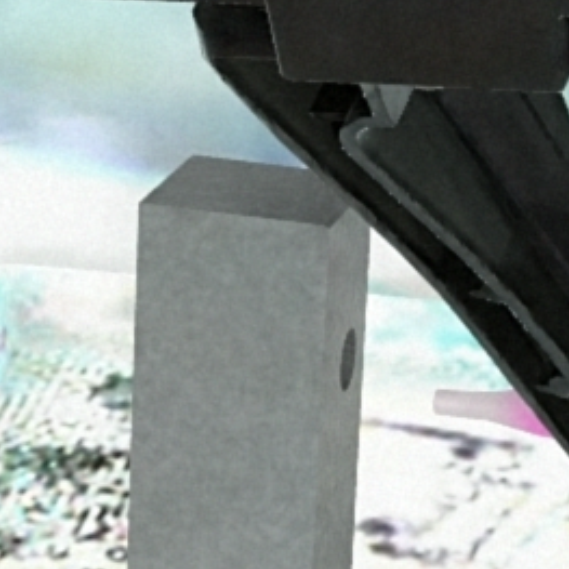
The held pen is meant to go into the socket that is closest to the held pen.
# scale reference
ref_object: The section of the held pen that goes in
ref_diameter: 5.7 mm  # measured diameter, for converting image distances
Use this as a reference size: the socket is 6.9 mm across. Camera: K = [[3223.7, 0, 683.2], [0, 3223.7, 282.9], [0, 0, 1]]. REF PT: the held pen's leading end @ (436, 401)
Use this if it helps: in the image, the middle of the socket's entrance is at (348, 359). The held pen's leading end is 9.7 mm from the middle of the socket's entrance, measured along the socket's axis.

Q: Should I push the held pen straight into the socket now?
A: Not yet. Swing the held pen's back end 2 degrees down in the image and 6 degrees away from the camera, pivoting on its leading end. Move the held pen 0.003 m up in the image and 0.003 m toward the camera. Then slide it straight in.
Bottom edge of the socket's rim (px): (343, 391)
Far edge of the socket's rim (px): (354, 360)
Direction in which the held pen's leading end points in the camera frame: [-0.97, -0.07, 0.22]
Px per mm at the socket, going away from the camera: 2.0
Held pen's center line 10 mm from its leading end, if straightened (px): (526, 413)
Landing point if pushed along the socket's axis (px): (349, 390)
